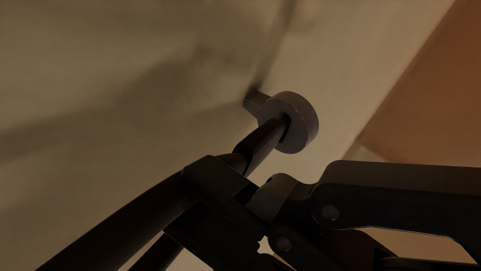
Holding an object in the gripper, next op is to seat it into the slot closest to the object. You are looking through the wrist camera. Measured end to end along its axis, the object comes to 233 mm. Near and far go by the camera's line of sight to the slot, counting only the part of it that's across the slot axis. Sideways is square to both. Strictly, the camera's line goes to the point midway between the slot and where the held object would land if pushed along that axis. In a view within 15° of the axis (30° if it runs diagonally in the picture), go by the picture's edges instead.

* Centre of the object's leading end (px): (274, 133)
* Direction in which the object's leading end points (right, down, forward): [0.40, -0.30, 0.87]
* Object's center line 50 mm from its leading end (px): (253, 152)
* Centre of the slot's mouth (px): (280, 127)

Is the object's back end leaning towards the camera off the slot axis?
Yes
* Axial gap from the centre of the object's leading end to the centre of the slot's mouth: 8 mm
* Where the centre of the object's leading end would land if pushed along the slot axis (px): (279, 128)
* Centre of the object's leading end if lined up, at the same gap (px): (275, 132)
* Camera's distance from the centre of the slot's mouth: 27.9 cm
